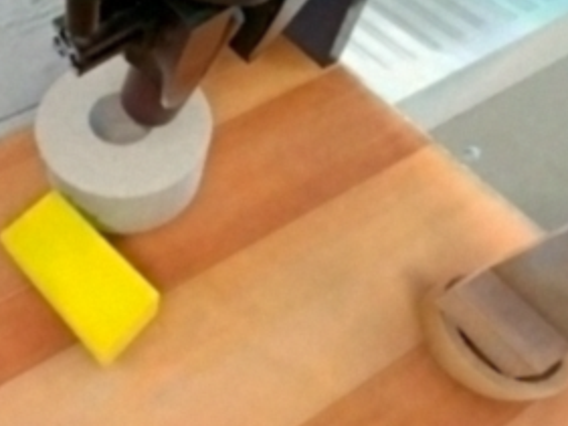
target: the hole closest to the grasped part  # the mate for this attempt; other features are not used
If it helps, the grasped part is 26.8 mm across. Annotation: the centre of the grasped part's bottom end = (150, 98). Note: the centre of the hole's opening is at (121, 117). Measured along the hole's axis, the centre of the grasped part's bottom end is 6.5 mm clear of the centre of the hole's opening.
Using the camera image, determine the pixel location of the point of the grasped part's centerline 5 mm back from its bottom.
(153, 93)
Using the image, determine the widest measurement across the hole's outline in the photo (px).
67 px
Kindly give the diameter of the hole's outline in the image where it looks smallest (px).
53 px
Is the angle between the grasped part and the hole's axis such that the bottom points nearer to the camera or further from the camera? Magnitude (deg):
Further, 13°
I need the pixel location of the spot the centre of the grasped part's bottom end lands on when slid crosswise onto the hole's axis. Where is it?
(121, 108)
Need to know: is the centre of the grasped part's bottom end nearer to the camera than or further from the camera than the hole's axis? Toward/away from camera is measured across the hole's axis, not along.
Further
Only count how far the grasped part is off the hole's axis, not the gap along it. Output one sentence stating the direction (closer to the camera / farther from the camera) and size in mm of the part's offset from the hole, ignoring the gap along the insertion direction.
The part is 5.0 mm farther from the camera.
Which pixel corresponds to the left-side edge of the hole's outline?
(88, 117)
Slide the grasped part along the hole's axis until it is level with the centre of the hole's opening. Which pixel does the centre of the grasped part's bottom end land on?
(150, 108)
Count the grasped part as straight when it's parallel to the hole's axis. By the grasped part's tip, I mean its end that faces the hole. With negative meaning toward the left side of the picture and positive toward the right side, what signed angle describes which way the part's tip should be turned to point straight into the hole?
+11°
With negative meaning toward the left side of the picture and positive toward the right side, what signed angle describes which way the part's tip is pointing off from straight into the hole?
-11°
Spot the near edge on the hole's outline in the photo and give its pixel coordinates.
(120, 145)
